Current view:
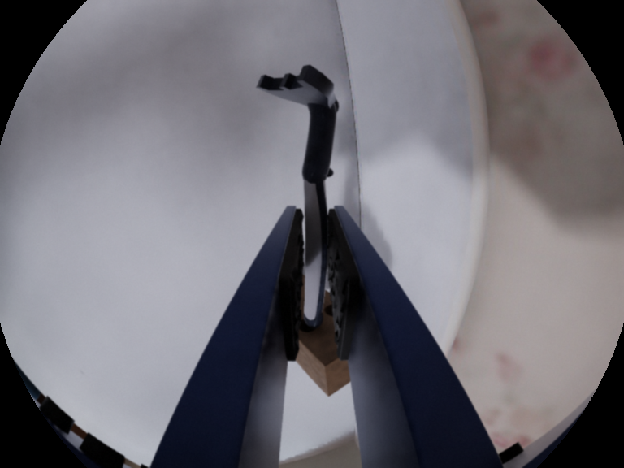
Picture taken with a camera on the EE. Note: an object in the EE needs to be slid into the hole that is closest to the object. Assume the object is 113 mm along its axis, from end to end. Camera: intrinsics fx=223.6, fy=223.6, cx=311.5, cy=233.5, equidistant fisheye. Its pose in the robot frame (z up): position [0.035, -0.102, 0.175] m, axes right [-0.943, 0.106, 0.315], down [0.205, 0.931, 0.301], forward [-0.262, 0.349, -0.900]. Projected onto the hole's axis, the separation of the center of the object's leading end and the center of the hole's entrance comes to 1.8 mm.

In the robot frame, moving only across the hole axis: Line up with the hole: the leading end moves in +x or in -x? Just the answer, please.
+x

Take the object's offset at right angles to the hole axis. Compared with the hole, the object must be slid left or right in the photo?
Left

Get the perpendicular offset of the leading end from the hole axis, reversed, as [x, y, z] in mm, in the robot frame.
[3.3, 0.0, -1.5]

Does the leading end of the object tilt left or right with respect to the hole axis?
left

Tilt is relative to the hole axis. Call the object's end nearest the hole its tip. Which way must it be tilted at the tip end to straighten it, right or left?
right

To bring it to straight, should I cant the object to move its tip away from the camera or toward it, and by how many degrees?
Tip toward the camera, 15°

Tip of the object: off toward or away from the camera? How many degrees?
Away, 15°

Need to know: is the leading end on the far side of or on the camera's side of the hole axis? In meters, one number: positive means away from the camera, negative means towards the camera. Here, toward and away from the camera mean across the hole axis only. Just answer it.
-0.0008

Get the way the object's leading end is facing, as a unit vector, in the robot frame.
[0.02, 0.96, -0.27]

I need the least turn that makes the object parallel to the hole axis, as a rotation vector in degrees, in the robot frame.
[16, 0, 1]
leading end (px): (313, 322)
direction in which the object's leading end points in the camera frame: [-0.01, 0.82, 0.57]
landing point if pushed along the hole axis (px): (313, 325)
